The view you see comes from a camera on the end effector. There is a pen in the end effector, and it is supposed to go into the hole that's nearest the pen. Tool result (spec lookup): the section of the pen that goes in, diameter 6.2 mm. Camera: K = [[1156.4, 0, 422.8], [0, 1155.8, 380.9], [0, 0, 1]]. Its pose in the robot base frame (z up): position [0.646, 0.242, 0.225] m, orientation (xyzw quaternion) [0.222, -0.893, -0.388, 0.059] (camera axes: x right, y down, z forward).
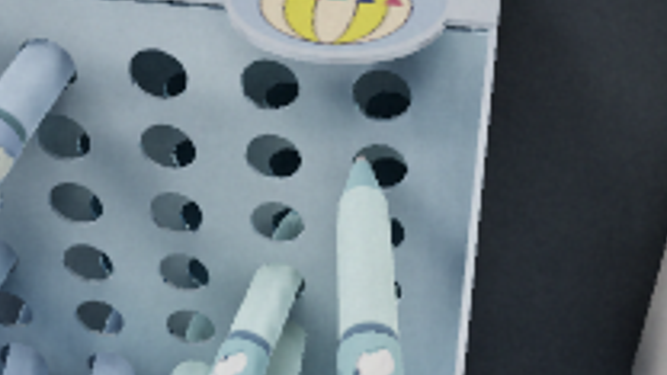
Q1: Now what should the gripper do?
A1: Swing the pen's back end 8° left and 2° towards the camera, pivoting on its leading end. Shift the pen 4.1 mm right and 3.1 mm away from the camera. Then guide it straight in.
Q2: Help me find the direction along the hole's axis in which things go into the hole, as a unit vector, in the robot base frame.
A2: [0.00, 0.00, -1.00]
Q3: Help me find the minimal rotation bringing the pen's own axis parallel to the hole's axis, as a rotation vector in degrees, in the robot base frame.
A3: [0, 8, 0]
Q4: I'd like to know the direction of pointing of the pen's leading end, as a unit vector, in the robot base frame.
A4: [0.14, 0.01, -0.99]
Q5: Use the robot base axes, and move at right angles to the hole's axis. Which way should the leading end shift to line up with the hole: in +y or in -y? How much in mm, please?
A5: +y, 1.8 mm
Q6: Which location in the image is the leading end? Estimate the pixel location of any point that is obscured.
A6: (360, 160)
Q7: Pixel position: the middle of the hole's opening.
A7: (379, 167)
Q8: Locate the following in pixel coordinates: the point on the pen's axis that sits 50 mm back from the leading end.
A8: (369, 342)
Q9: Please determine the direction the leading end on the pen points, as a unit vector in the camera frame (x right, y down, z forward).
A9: [-0.07, -0.76, 0.65]
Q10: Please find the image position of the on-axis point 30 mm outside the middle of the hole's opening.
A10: (365, 262)
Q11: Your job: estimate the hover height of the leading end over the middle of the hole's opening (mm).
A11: 2.8 mm
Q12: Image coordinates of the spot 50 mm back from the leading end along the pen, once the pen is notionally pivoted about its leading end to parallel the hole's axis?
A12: (330, 330)
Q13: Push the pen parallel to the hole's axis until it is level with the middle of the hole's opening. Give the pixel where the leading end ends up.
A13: (362, 152)
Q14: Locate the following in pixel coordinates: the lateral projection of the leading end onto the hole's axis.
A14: (378, 176)
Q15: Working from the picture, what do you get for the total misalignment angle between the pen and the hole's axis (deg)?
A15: 8°
